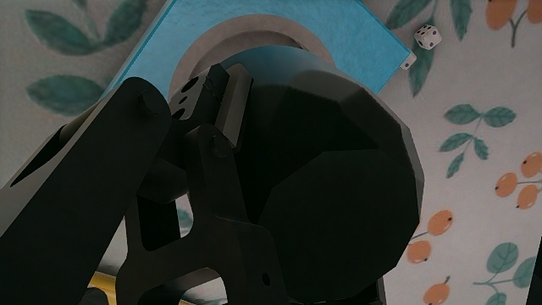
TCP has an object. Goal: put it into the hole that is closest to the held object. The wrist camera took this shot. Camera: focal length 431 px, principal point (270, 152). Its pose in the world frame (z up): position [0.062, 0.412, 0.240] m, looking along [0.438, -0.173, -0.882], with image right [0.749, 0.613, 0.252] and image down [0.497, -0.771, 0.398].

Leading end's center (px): (271, 140)
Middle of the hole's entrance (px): (258, 106)
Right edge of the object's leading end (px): (356, 131)
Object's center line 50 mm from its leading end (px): (316, 200)
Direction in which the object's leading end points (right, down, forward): [-0.28, -0.39, 0.88]
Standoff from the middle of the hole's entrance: 54.4 mm
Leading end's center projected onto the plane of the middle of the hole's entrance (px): (244, 101)
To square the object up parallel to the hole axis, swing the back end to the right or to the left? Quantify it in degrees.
Left, 1°
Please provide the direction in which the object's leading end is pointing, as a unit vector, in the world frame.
[-0.01, -0.02, -1.00]
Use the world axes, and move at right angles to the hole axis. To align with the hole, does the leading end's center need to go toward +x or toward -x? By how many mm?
+x, 7.5 mm
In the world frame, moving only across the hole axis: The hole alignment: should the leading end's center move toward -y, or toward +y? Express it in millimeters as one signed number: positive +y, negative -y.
2.3
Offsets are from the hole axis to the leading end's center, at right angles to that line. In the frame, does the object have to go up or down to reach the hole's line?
It has to go down in the frame.
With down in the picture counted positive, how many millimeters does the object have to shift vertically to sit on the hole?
3.0 mm
